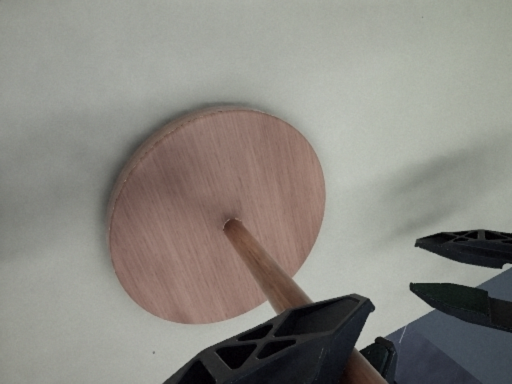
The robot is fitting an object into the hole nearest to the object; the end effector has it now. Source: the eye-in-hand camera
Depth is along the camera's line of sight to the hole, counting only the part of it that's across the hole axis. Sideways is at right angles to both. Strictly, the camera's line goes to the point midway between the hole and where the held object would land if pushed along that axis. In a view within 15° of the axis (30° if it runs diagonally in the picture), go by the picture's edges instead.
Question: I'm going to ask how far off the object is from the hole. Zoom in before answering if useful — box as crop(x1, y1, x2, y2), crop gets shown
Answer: crop(190, 180, 290, 280)
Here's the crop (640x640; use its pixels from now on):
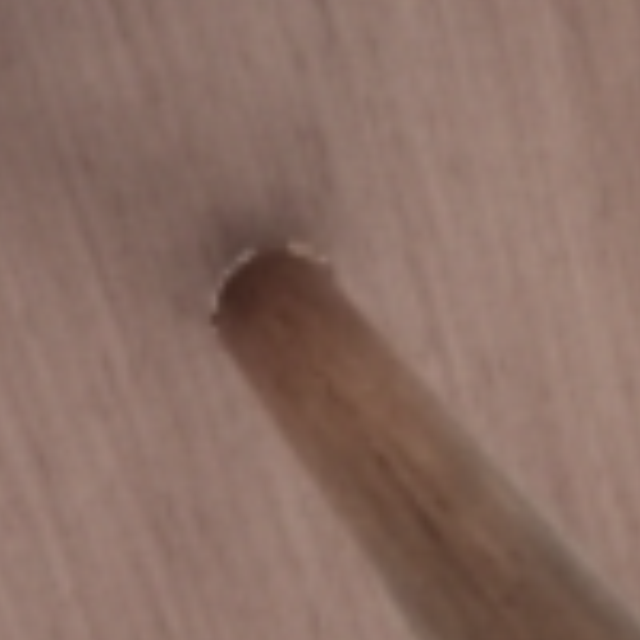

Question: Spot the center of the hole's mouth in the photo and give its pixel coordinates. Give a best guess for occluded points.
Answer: (274, 302)

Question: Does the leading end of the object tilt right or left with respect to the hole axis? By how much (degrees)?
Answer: Right, 2 degrees

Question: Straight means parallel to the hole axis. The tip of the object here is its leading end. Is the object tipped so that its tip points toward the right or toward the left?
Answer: Its tip points toward the right.

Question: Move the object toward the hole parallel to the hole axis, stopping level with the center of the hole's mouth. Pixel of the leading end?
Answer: (259, 294)

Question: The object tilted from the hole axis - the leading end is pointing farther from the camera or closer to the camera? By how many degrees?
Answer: Farther, 20 degrees

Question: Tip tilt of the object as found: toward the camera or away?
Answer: As found, the tip is tilted 20° away from the camera.

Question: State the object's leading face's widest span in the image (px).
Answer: 126 px

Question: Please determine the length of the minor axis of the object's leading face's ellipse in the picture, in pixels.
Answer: 118 px

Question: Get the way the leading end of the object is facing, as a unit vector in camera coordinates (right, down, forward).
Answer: [-0.24, -0.14, 0.96]

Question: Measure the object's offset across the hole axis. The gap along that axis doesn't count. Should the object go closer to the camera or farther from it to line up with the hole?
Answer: Farther

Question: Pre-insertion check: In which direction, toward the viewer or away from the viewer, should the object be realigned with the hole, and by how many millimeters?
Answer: Away from the viewer, 2 mm

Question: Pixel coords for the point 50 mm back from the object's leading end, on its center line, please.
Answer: (392, 465)

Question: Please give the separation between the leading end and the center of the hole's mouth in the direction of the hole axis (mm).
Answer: 3 mm

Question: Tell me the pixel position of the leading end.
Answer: (274, 309)

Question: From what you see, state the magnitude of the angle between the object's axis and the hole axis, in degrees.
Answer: 20 degrees
